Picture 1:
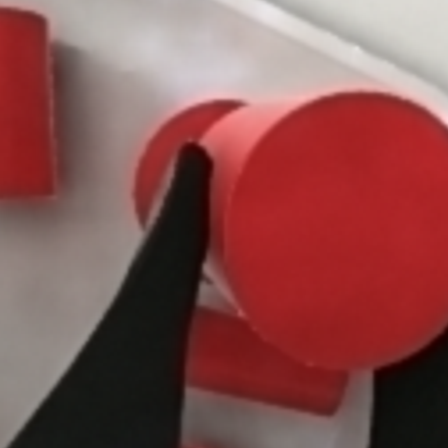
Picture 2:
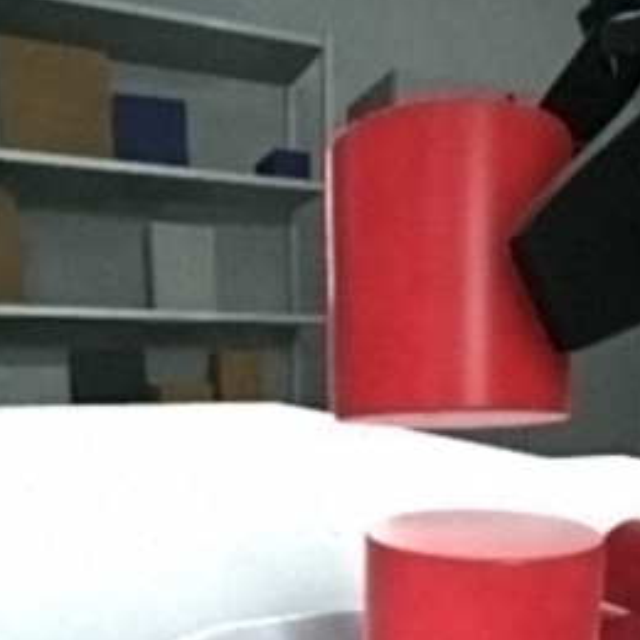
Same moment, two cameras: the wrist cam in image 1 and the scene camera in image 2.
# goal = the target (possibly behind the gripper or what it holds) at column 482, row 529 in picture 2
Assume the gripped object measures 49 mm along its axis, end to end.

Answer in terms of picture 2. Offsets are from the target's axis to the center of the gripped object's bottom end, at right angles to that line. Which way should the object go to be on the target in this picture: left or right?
right
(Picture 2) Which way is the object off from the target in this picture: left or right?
left
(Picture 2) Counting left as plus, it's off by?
7.0 mm
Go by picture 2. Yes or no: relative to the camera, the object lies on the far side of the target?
Yes
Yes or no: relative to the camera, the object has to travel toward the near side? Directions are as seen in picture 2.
Yes
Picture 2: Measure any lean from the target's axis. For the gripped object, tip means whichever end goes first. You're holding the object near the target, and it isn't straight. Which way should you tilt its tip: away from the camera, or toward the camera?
away
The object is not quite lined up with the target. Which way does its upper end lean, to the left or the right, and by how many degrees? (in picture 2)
To the left, 2°
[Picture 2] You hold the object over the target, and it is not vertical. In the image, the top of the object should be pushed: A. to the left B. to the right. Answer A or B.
B
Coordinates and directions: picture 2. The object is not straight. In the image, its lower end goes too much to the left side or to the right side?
right
